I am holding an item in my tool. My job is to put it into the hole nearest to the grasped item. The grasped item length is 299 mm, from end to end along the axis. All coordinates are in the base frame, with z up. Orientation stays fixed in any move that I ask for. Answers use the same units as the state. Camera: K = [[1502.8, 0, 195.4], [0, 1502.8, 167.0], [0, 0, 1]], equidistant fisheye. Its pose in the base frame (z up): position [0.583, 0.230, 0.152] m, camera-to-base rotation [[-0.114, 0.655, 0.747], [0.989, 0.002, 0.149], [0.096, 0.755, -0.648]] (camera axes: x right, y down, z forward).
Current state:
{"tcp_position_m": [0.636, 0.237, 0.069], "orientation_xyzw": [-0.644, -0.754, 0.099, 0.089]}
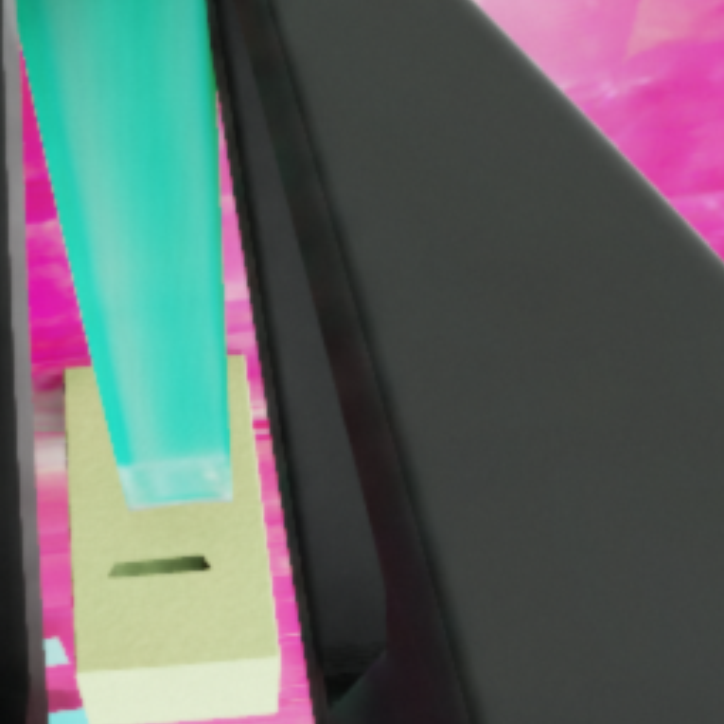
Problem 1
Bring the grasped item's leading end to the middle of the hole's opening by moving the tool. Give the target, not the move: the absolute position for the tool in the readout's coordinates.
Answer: [0.669, 0.237, 0.063]

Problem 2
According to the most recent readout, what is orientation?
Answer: [-0.644, -0.754, 0.099, 0.089]
